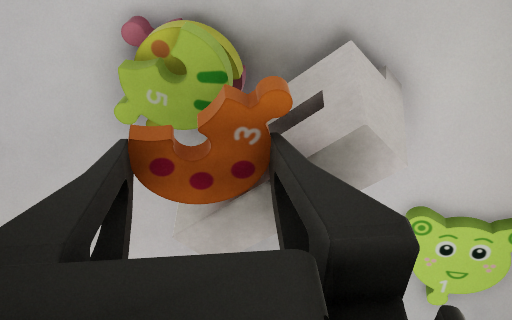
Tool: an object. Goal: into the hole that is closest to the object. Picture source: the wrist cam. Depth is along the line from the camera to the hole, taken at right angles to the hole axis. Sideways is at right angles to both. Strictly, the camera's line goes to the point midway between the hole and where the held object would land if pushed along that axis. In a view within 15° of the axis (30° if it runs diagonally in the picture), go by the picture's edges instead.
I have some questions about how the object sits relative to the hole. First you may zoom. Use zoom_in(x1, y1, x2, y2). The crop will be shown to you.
zoom_in(130, 0, 430, 300)
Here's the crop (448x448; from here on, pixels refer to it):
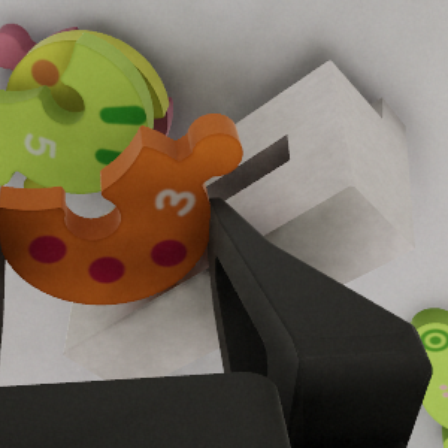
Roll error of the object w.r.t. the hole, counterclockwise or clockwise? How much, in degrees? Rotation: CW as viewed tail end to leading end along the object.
Counterclockwise, 9 degrees
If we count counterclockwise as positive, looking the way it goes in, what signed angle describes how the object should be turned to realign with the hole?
-9°
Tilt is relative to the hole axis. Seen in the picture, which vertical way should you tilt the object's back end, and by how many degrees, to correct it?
Down, 6°
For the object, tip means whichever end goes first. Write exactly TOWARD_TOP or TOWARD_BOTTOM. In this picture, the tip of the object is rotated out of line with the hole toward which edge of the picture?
TOWARD_BOTTOM
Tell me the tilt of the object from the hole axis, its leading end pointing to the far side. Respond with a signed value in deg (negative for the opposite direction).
+5
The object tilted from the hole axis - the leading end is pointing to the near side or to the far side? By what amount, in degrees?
Far side, 5 degrees
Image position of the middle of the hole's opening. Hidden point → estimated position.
[211, 196]
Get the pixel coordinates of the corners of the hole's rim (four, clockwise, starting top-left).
[143, 227], [287, 134], [290, 160], [141, 253]
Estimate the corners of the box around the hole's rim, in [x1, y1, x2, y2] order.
[141, 134, 290, 253]
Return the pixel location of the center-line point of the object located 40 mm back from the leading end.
[61, 177]
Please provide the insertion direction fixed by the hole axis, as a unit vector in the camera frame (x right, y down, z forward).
[0.67, 0.53, 0.52]
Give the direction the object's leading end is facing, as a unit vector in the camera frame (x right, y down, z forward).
[0.56, 0.58, 0.60]
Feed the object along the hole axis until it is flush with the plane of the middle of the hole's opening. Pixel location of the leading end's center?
[169, 279]
